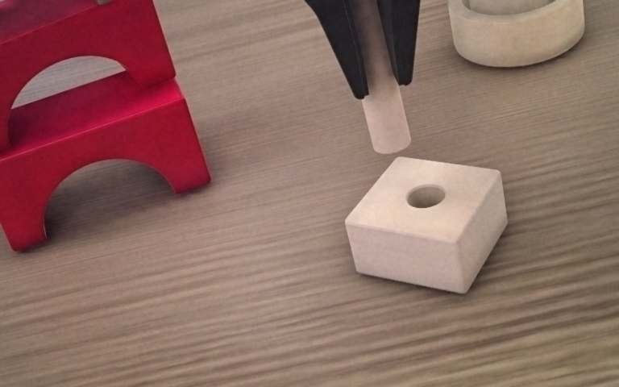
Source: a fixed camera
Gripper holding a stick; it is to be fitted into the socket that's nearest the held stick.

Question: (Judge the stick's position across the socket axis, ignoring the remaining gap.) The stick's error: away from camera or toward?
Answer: Toward the camera.
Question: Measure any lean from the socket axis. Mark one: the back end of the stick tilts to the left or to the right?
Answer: left
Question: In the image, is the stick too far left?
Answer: Yes
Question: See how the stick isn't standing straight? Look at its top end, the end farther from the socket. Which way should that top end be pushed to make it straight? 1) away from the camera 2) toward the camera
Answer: 2
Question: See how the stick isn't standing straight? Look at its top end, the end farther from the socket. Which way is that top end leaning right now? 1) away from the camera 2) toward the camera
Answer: 1
